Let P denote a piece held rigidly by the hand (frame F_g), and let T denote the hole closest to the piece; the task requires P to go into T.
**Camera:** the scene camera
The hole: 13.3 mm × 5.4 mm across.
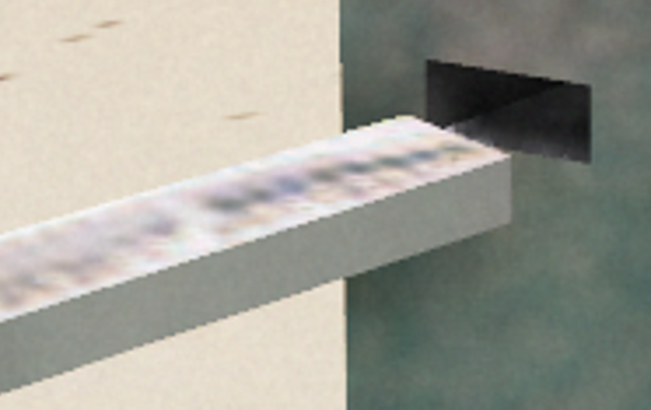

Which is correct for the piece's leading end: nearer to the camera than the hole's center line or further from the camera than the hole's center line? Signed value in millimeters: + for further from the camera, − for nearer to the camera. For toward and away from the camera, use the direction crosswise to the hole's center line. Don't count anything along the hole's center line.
+2.8

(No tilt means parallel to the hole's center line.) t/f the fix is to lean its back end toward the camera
true

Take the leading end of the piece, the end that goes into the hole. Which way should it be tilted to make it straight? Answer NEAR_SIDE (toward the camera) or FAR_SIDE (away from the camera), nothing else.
FAR_SIDE

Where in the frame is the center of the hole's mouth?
(506, 110)

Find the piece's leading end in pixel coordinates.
(466, 164)

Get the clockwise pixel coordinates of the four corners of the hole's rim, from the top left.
(424, 58), (590, 85), (590, 164), (425, 135)

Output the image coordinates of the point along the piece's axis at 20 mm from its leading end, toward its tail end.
(237, 235)

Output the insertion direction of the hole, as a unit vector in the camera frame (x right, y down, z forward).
[0.65, -0.18, 0.74]

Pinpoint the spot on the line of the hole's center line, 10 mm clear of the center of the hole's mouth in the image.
(420, 142)

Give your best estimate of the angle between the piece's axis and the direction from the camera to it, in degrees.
50°

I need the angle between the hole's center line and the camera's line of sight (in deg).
37°

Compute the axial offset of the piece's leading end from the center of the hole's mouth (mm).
2.7 mm

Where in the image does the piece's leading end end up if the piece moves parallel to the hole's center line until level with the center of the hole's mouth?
(488, 156)
